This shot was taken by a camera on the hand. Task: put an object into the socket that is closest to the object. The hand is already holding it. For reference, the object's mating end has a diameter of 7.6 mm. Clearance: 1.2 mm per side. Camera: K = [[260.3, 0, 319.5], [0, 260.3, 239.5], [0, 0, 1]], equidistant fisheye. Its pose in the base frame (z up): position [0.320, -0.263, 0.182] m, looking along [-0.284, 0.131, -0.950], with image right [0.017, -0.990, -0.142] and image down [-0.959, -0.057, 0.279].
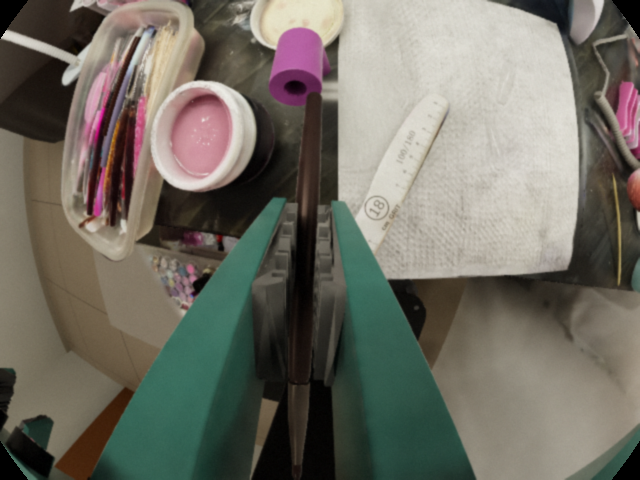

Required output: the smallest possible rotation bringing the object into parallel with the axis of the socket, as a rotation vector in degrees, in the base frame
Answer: [1, 5, 2]

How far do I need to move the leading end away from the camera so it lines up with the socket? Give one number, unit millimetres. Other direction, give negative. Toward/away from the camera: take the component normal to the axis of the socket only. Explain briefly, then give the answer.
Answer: Leading end at (314,94), socket at (295,88)
Gap along the axis ≈ 6.7 mm
Pushed straight in, it lands at (315,84)
Its miss has a component of 5.3 px nearer to the camera
Scale that way ≈ 1.64 px/mm
Offset = 5.3 / 1.64 = 3.2 mm
=> 3.2

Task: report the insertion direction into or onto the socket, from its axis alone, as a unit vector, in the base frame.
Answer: [0.86, 0.08, -0.50]

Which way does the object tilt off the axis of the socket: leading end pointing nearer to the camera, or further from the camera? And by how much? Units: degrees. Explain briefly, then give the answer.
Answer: Leading end at (314,94)
50 mm back along its center line: (306,211)
If it were straight, that would be at (311,206)
The difference has a component of 5.4 px further from the camera
At about 1.1 px/mm, that's 5.4 / 1.1 = 4.9 mm
Its tail end leans asin(4.9 / 50) = 6° that way, so its leading end points nearer to the camera
=> Nearer, 6 degrees

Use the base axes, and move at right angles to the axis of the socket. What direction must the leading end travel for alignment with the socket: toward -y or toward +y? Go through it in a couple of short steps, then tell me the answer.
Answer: Move to the right ≈ -8.3 mm, along [-0.04, -0.98, -0.22]
Move further from the camera ≈ 3.2 mm, along [-0.51, 0.21, -0.84]
y: -8.3 × -0.98 + 3.2 × 0.21 = 8.8 mm
=> +y

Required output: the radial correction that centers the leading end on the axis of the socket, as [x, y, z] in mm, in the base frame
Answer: [-1.3, 8.8, -0.9]
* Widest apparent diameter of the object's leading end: 15 px
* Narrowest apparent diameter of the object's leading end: 9 px
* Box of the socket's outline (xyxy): [283, 80, 306, 96]
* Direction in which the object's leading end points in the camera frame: [0.05, -0.99, 0.15]
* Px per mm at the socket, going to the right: 2.3
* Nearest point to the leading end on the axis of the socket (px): (294,99)
